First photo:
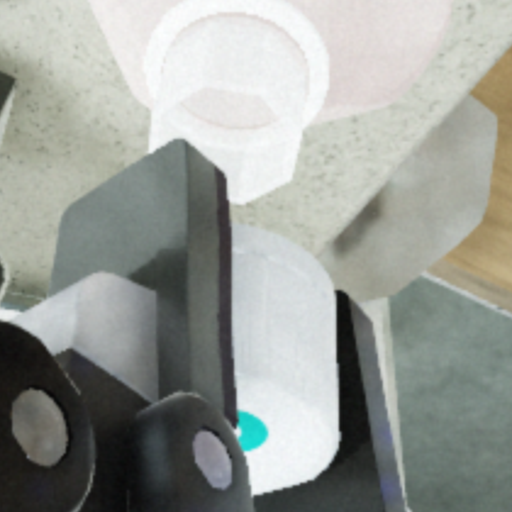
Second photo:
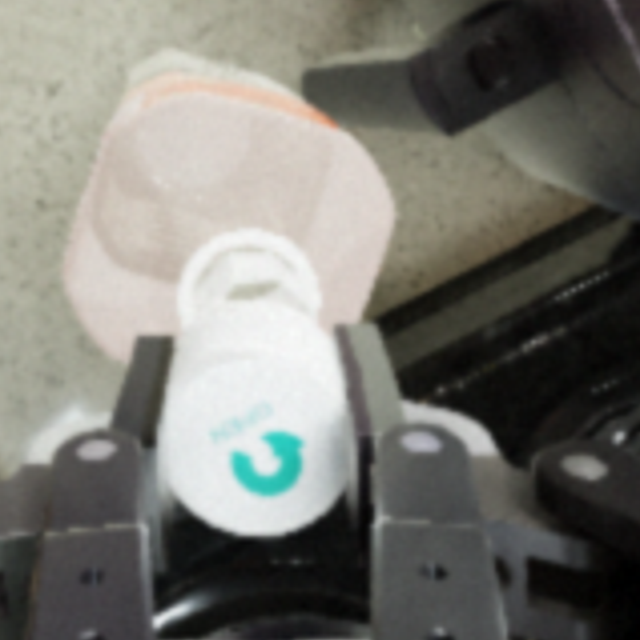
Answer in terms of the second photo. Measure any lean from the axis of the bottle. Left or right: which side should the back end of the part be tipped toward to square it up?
Right

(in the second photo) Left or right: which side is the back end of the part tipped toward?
Left

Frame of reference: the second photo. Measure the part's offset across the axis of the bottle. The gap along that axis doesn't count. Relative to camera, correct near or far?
Far

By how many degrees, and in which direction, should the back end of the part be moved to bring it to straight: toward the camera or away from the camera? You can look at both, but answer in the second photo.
3°, away from the camera

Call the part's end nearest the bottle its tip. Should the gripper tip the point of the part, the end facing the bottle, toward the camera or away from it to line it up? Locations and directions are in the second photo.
Toward the camera

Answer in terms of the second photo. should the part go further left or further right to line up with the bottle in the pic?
further right

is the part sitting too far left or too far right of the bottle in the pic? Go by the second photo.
too far left
